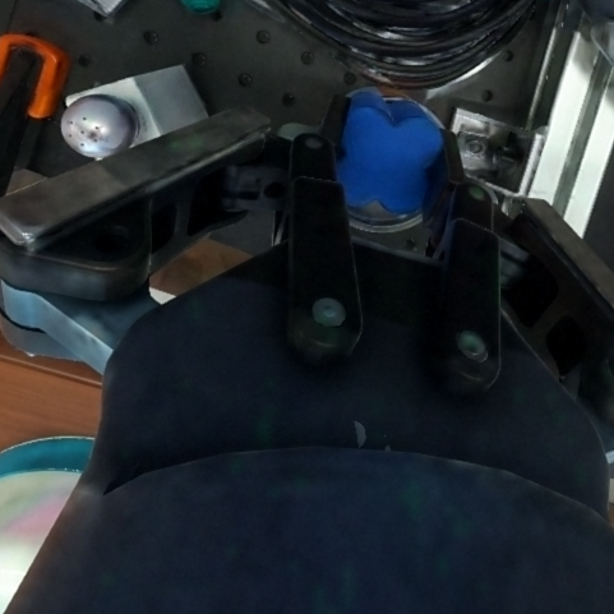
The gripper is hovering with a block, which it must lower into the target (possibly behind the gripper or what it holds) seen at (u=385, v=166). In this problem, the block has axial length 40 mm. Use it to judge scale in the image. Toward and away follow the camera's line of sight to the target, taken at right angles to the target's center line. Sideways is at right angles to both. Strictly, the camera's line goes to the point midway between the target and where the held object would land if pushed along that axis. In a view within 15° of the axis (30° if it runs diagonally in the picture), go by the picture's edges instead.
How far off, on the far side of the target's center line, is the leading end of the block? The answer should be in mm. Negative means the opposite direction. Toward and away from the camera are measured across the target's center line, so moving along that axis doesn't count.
-15
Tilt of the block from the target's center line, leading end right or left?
right
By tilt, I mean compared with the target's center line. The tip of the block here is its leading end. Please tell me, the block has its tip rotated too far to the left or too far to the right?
Too far to the right.
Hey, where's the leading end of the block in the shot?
(380, 136)
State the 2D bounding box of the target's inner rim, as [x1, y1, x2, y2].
[322, 104, 447, 225]
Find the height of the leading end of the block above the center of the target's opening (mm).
2
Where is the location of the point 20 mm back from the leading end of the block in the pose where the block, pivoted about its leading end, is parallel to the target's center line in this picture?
(385, 147)
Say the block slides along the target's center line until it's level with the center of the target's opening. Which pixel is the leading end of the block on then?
(380, 135)
